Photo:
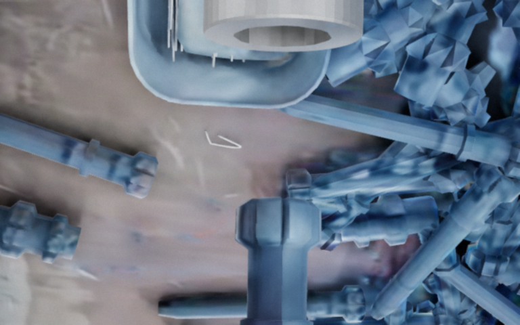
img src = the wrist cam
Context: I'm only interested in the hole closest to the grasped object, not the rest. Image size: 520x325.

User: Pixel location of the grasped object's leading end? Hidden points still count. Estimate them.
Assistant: (278, 203)
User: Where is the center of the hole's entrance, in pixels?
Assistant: (282, 37)
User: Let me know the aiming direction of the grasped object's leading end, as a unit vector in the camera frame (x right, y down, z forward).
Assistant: [0.03, -0.97, 0.25]
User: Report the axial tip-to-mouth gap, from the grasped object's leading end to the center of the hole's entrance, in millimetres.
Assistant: 35.2 mm
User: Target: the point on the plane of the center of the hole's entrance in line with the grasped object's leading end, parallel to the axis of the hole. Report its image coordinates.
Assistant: (282, 36)
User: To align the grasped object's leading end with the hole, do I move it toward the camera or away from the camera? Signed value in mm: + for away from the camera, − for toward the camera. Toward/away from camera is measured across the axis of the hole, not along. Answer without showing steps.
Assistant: +0.3
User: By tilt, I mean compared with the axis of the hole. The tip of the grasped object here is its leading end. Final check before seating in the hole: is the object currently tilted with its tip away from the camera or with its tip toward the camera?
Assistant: It is tilted with its tip 15° away from the camera.
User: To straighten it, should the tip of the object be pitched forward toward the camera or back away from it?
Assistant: The tip should be pitched forward toward the camera.
